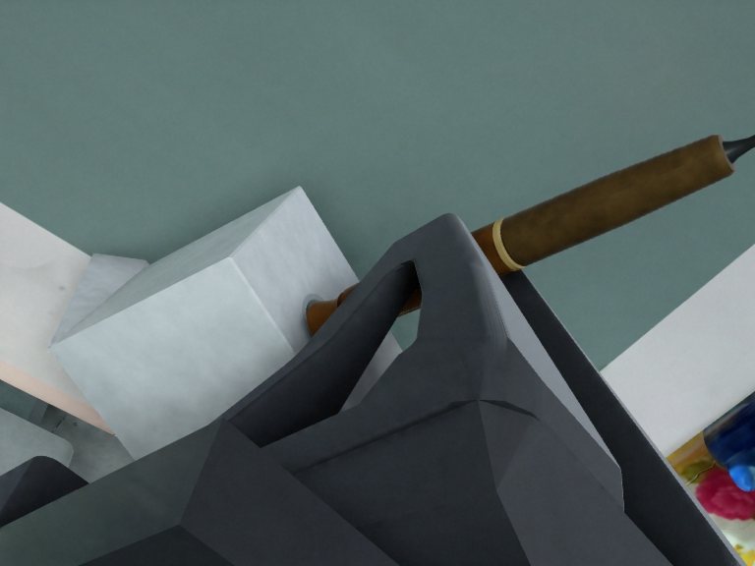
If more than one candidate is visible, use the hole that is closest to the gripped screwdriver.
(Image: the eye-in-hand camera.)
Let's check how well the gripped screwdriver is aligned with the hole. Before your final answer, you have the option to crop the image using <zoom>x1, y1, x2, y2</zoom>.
<zoom>240, 280, 360, 400</zoom>
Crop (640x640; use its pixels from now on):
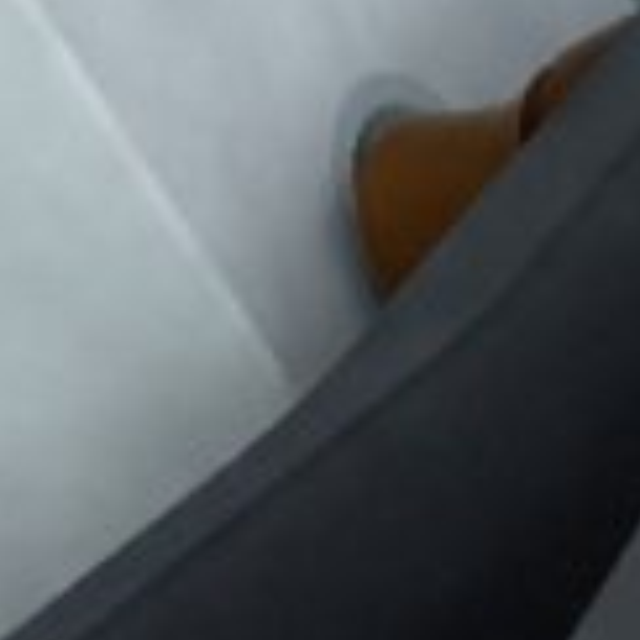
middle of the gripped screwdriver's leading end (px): (437,232)
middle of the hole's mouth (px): (435,227)
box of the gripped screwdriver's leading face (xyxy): [347, 116, 523, 348]
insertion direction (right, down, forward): [-0.83, 0.36, 0.42]
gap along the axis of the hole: 4.7 mm
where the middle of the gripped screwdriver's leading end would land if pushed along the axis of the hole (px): (343,272)

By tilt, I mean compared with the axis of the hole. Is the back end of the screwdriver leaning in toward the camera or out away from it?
toward

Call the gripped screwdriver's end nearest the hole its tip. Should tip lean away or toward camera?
toward

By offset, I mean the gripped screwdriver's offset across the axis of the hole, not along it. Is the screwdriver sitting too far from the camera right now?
No

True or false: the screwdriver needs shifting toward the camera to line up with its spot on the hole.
False
